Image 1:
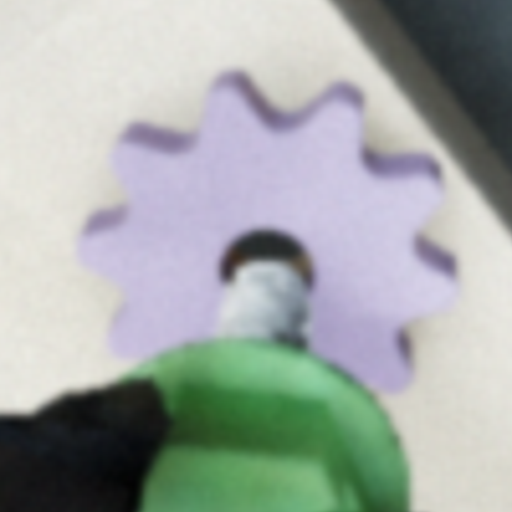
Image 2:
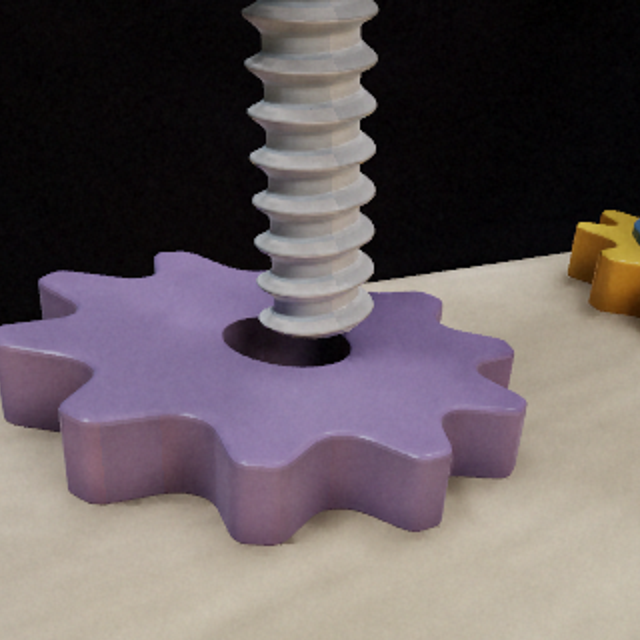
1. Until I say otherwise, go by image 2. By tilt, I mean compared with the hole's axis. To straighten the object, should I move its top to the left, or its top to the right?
Top to the right
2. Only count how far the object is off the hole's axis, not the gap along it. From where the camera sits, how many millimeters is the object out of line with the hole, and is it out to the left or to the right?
2.4 mm, to the right
